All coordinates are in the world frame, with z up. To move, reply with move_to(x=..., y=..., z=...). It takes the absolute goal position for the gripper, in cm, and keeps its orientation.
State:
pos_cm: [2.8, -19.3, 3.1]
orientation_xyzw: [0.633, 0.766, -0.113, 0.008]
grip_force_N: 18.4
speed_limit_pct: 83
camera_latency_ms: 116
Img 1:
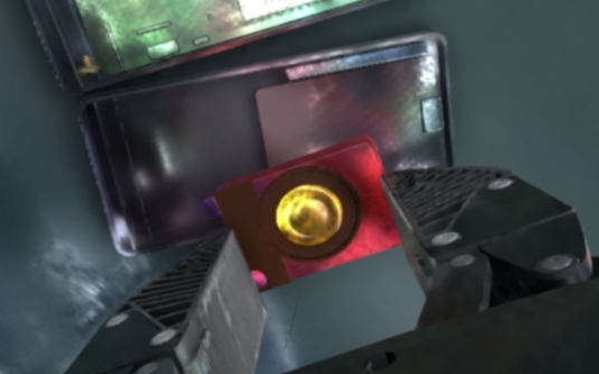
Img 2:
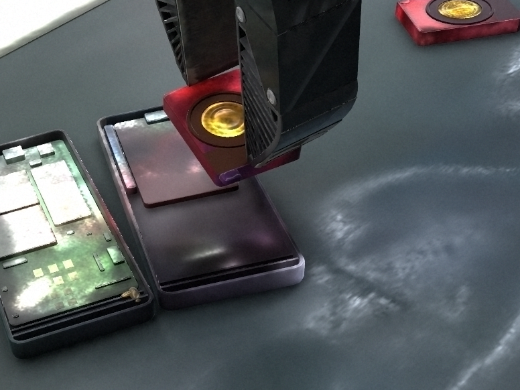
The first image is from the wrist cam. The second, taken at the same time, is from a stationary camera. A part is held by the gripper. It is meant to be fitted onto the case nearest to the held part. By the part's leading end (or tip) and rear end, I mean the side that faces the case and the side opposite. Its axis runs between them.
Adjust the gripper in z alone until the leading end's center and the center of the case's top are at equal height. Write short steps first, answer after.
Now at [2.8, -19.3, 3.1]
Move by [0.0, 0.0, -1.6]
x: 2.8 + 0.0 = 2.8
y: -19.3 + 0.0 = -19.3
z: 3.1 - 1.6 = 1.5
Answer: move_to(x=2.8, y=-19.3, z=1.5)
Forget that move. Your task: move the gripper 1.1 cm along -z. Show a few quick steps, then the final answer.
Now at [2.8, -19.3, 3.1]
Move by [0.0, 0.0, -1.1]
x: 2.8 + 0.0 = 2.8
y: -19.3 + 0.0 = -19.3
z: 3.1 - 1.1 = 2.0
Answer: move_to(x=2.8, y=-19.3, z=2.0)
